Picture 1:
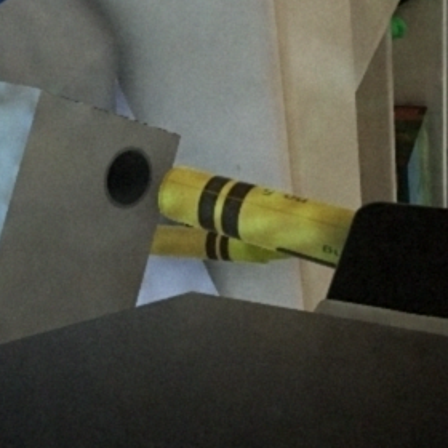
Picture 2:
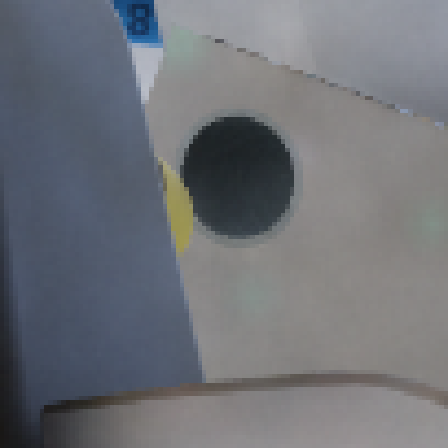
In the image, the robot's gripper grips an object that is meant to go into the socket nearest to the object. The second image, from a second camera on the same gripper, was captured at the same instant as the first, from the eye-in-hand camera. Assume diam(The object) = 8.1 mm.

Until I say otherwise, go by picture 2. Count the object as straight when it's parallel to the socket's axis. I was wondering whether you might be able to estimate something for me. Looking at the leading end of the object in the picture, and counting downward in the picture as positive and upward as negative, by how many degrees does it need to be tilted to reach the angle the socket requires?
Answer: -12.9°
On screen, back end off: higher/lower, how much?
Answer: Higher, 12.9°
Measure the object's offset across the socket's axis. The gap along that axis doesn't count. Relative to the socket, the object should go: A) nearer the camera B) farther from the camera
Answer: A
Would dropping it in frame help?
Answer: No
